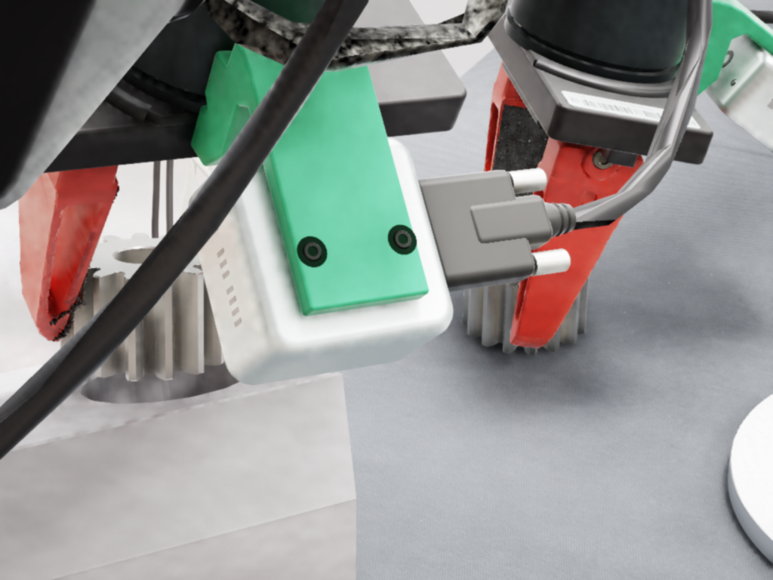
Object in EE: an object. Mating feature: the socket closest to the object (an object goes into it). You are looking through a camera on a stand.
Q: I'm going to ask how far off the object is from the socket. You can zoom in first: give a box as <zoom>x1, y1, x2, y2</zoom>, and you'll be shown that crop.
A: <zoom>0, 120, 410, 530</zoom>
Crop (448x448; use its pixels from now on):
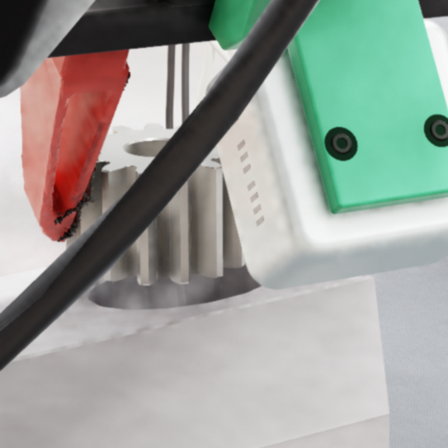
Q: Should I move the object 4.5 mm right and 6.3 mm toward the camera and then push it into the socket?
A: Not yet. Swing the object's tail end 6° left and 6° away from the camera, pivoting on its leading end. Then make that move, and guide it straight in.
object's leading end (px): (159, 254)
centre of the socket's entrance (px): (183, 283)
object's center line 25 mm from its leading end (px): (157, 149)
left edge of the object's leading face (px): (65, 257)
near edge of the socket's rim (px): (186, 306)
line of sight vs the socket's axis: 76°
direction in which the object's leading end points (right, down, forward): [-0.02, 0.96, 0.29]
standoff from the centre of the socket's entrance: 5.9 mm
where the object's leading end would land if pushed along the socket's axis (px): (162, 279)
